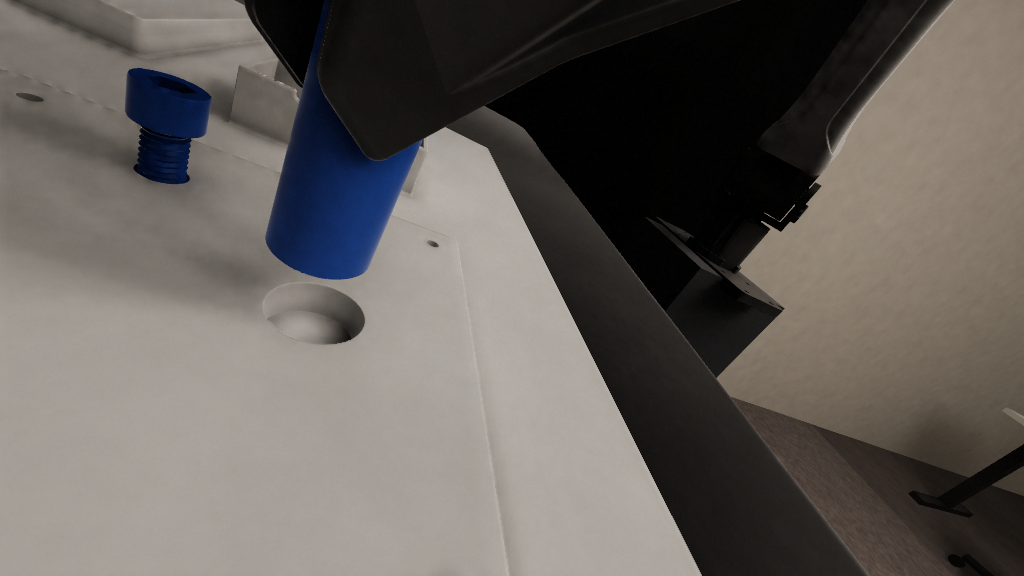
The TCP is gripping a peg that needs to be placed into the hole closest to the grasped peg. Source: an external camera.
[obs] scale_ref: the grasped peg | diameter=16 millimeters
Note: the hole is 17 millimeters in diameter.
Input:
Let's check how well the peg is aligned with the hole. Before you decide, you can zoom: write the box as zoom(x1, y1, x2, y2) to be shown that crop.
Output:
zoom(120, 70, 470, 420)
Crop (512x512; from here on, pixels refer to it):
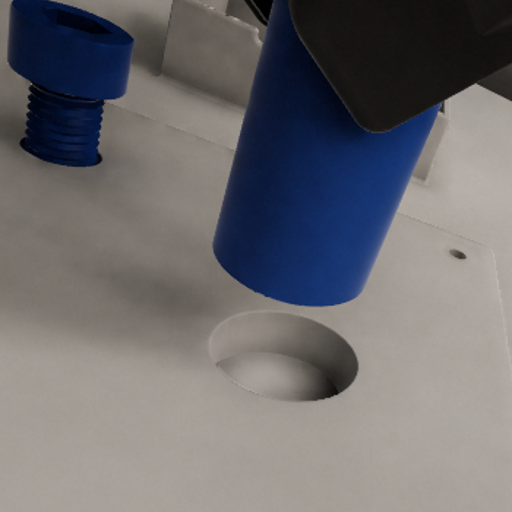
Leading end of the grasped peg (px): (293, 263)
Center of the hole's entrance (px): (288, 352)
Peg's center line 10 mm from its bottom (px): (318, 188)
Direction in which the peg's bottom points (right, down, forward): [-0.49, 0.74, 0.46]
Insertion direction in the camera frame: [-0.46, 0.78, 0.42]
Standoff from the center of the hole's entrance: 13.8 mm
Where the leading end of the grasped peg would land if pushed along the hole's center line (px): (264, 355)
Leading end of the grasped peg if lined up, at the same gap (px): (319, 263)

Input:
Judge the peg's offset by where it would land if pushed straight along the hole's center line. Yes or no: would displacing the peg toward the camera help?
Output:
No

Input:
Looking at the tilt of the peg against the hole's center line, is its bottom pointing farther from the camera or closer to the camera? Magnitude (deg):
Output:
3.5 degrees farther

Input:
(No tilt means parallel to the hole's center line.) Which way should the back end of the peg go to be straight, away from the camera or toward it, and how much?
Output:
Away from the camera, 3.5 degrees.

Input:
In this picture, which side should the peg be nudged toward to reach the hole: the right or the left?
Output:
It should be nudged toward the right.

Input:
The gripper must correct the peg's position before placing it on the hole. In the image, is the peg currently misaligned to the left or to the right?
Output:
To the left

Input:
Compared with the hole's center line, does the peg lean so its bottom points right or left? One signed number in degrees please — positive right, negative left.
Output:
-0.8
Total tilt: 3.6 degrees
